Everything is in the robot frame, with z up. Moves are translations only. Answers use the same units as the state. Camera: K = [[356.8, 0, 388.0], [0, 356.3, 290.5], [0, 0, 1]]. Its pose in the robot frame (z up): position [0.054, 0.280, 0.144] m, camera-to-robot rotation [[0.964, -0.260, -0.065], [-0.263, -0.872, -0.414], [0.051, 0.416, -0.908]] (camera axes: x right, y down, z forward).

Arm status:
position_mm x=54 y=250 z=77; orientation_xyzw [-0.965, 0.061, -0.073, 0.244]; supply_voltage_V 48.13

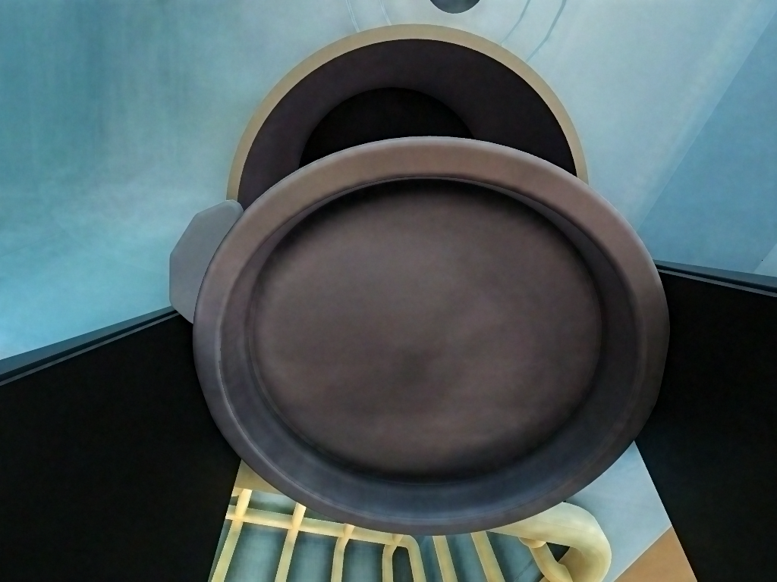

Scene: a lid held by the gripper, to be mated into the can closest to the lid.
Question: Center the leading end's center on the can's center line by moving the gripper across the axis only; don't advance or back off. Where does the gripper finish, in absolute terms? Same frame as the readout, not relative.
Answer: x=58 y=266 z=77
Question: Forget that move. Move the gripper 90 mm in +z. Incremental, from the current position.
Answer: x=0 y=0 z=90
